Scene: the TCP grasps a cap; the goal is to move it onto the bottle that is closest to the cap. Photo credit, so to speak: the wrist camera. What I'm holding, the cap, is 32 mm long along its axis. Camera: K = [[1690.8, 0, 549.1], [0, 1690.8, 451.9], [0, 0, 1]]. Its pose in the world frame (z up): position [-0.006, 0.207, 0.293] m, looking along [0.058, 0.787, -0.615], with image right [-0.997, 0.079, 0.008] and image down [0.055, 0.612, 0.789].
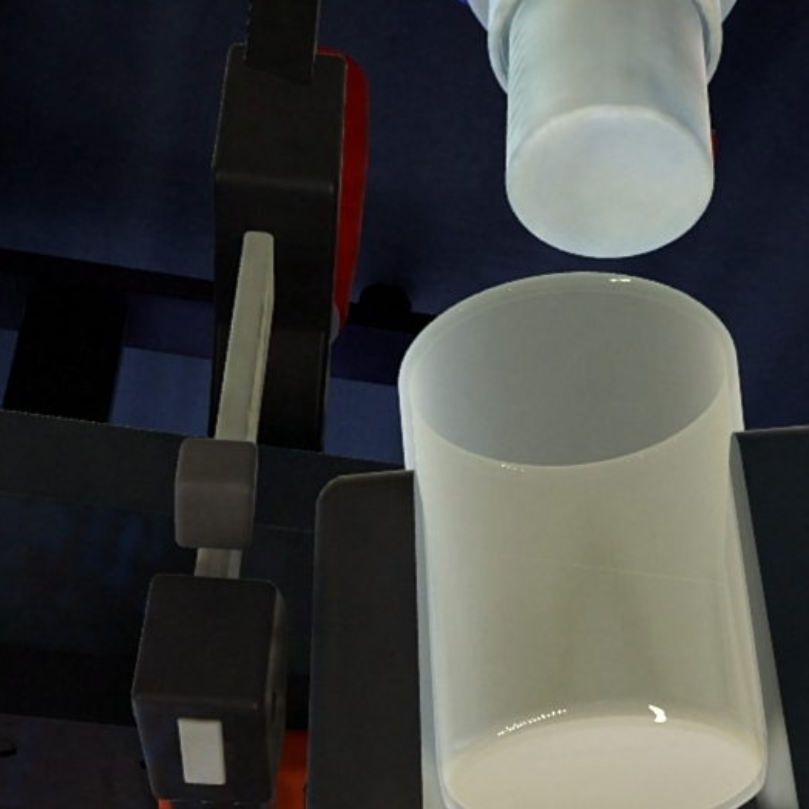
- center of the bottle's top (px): (610, 189)
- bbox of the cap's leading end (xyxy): [398, 270, 735, 470]
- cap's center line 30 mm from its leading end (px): (603, 765)
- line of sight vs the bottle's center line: 43.3°
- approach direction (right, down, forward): [-0.01, -0.79, 0.61]
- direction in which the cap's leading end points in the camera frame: [-0.07, -0.83, 0.55]
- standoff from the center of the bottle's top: 23.4 mm
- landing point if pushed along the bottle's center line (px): (563, 158)

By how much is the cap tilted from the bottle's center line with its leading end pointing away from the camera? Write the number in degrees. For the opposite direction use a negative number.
-4.8

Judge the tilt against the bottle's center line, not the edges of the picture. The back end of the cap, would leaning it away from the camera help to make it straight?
No

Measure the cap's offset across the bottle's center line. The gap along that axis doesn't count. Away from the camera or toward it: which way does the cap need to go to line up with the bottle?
away

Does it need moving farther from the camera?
Yes.

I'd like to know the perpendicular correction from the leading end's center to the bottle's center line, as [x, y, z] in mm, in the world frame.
[-3.6, 3.7, 0.0]

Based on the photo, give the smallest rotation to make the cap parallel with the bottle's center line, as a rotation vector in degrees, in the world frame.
[5, 3, 0]

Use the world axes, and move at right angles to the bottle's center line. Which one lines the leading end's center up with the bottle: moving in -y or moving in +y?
+y

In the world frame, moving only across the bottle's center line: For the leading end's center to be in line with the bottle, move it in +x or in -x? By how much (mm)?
-x, 3.6 mm

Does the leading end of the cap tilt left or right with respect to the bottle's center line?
left

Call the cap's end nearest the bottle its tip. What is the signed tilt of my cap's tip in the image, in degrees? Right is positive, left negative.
-3.3°
